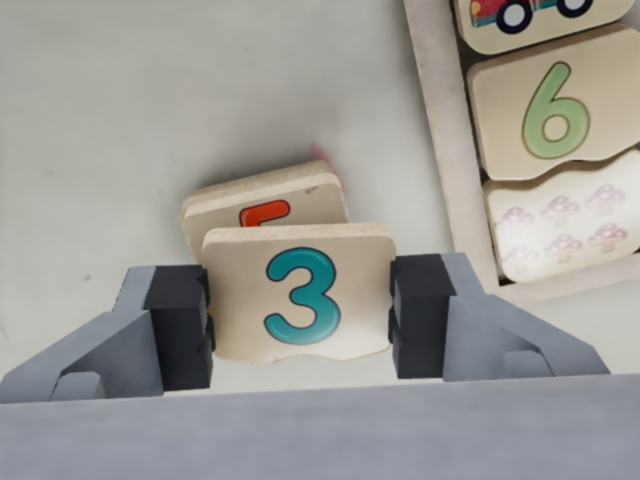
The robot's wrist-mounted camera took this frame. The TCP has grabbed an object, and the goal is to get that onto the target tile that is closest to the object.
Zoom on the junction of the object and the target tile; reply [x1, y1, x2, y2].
[120, 100, 480, 460]
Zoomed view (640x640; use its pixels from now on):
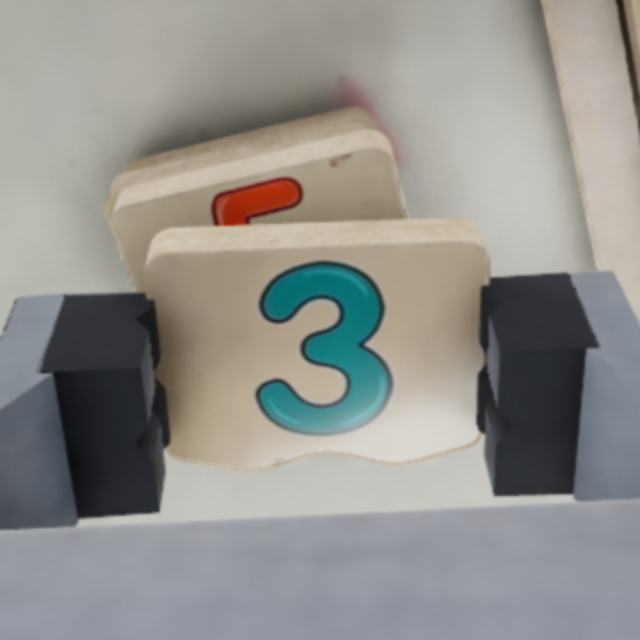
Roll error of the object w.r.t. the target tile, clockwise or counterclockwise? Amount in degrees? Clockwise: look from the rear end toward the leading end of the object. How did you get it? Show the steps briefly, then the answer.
Across its leading end, its midline runs from x=159, y=341 to x=479, y=328
Matched to the target tile, that would run from x=166, y=371 to x=476, y=298
So it's rolled about 13° clockwise
So: clockwise, 13°
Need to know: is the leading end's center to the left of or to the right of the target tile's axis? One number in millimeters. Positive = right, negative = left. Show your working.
Leading end at x=320, y=335, target tile at x=275, y=275
Gap along the axis ≈ 18.3 mm
Pushed straight on, it lands at x=318, y=254
Its miss has a component of 42.4 px right
Scale that way ≈ 8.01 px/mm
Offset = 42.4 / 8.01 = 5.3 mm
So: +5.3
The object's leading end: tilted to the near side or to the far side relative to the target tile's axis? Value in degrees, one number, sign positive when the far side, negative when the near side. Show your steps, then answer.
If it were straight, the object would be seen about 33° from end-on
It's seen about 32° from end-on
Its rear end leans 33 - 32 = 1° to the near side, so its leading end points to the far side
So: +1
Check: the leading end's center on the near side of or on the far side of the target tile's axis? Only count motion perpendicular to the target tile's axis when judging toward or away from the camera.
near side
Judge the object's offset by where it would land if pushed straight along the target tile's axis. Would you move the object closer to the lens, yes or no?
No
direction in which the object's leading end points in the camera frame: [-0.05, -0.47, 0.88]
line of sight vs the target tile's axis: 30°
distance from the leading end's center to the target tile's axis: 6.2 mm
